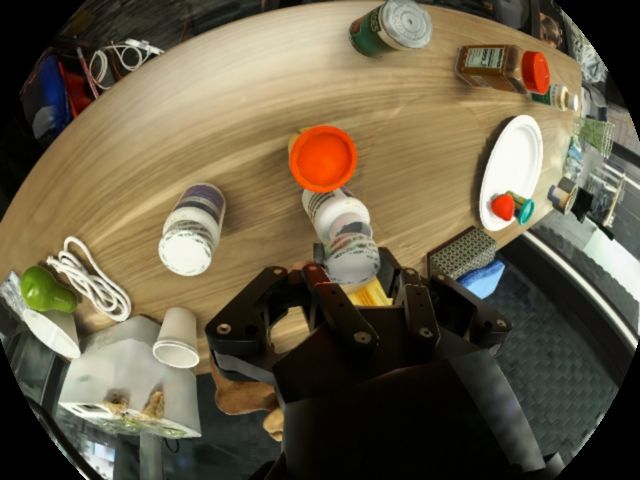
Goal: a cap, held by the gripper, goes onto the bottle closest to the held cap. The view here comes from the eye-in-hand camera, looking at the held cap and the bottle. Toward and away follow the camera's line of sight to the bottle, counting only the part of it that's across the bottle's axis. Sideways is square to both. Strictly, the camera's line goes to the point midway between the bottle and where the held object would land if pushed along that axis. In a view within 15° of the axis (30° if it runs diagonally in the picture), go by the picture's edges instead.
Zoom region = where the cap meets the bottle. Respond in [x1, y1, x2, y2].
[300, 200, 400, 300]
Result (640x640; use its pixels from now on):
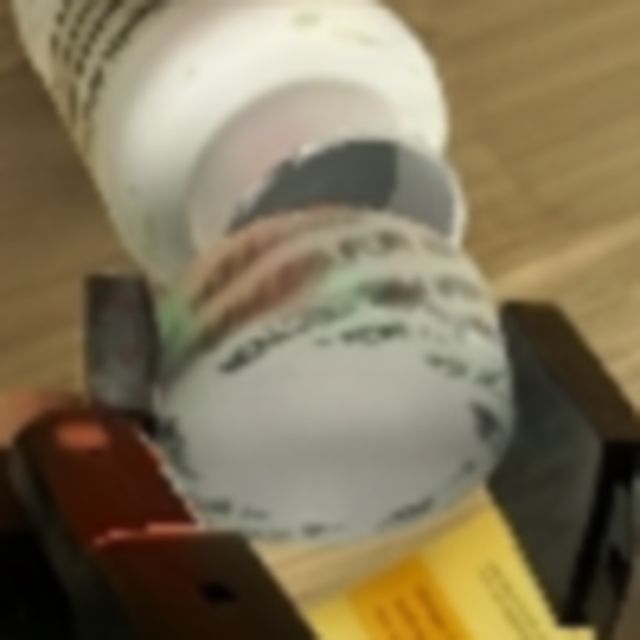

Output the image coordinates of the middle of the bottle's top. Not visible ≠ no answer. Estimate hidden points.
(345, 247)

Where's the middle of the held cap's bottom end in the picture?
(323, 329)

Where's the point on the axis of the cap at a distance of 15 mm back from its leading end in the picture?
(336, 428)

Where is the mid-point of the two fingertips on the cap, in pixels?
(312, 357)

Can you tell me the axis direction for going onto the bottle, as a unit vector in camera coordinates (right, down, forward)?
[-0.27, -0.54, 0.80]

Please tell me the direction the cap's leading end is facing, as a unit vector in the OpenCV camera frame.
[0.00, -0.67, 0.74]

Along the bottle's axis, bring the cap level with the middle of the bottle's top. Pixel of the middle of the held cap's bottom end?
(301, 294)

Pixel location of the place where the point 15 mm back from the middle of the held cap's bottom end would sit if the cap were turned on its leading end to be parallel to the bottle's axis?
(374, 410)

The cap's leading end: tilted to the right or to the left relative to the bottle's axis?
Right

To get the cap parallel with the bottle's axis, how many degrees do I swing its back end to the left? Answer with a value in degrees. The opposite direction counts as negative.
-17.2
